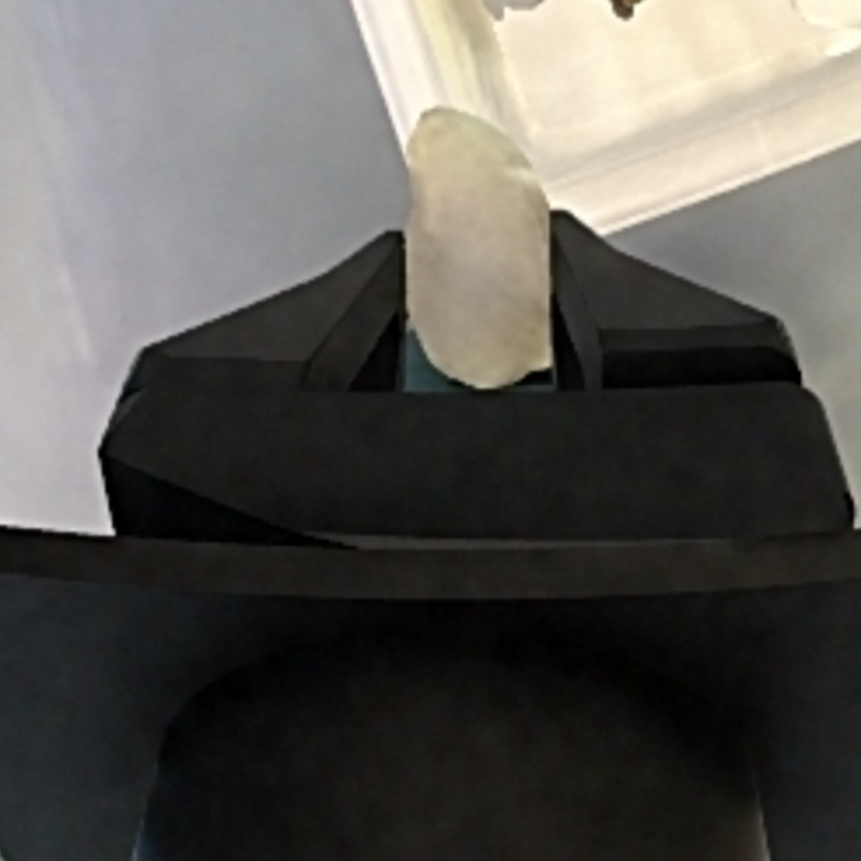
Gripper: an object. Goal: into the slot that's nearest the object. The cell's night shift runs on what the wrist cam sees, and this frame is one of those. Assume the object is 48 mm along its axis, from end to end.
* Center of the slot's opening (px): [530, 377]
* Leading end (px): [497, 387]
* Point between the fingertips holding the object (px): [477, 255]
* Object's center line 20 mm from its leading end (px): [480, 275]
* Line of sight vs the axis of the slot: 55°
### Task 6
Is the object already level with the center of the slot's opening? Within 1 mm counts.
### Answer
Yes
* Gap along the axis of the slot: 0.9 mm
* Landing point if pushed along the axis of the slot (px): [498, 391]
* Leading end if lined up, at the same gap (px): [529, 373]
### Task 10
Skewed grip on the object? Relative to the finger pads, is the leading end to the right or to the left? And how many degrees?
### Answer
7° right
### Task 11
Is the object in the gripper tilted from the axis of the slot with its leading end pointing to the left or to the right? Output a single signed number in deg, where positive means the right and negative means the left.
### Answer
-2
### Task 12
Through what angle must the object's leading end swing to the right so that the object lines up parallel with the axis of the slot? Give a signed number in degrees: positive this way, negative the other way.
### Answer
2
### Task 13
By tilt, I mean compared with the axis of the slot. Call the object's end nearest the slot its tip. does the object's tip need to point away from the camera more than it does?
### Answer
yes
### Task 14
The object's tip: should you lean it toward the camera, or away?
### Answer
away
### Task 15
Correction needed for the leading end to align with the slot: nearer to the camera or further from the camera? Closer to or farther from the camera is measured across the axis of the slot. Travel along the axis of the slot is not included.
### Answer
Further
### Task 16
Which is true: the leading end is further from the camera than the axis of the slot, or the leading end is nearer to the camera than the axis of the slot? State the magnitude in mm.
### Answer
2.4 mm nearer
